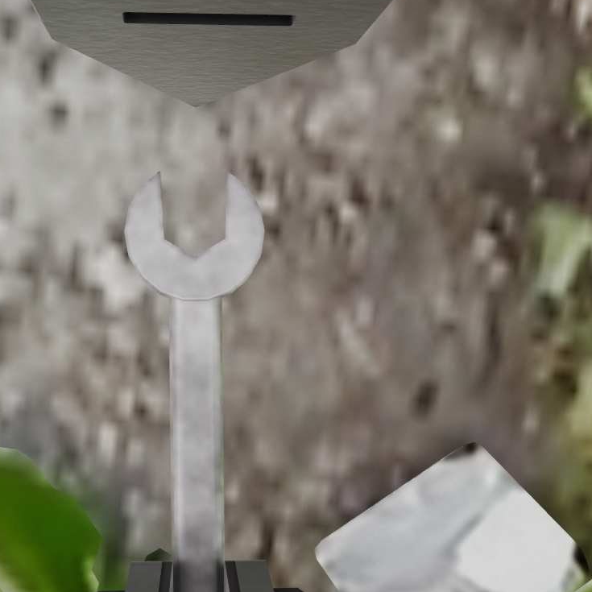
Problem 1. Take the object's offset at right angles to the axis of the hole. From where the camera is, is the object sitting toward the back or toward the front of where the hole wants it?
back
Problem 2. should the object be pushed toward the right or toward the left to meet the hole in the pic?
toward the right
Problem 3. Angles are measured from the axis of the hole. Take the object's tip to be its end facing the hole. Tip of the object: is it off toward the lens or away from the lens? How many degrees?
Away from the lens, 7°
